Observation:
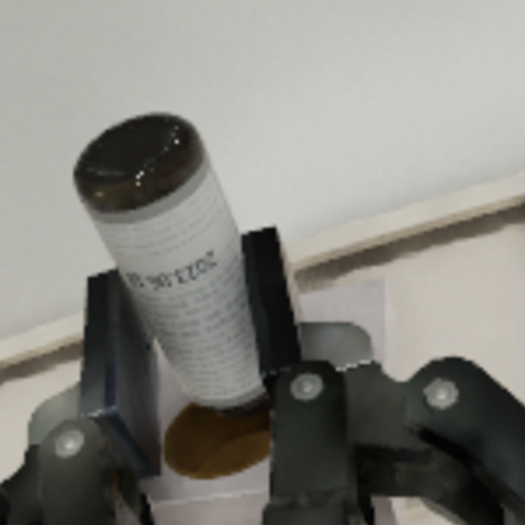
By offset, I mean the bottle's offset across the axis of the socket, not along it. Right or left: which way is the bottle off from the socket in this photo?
It's off to the right.

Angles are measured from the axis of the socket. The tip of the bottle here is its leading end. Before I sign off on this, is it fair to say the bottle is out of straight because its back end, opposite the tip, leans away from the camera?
No

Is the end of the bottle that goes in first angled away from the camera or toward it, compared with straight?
away

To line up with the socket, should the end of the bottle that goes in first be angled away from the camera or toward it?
toward

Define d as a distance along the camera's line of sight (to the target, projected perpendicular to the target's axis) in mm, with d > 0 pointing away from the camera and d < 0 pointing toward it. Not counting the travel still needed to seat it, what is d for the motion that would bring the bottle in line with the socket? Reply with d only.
-2.7

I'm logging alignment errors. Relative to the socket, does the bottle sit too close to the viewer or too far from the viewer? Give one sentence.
It sits too far from the viewer.
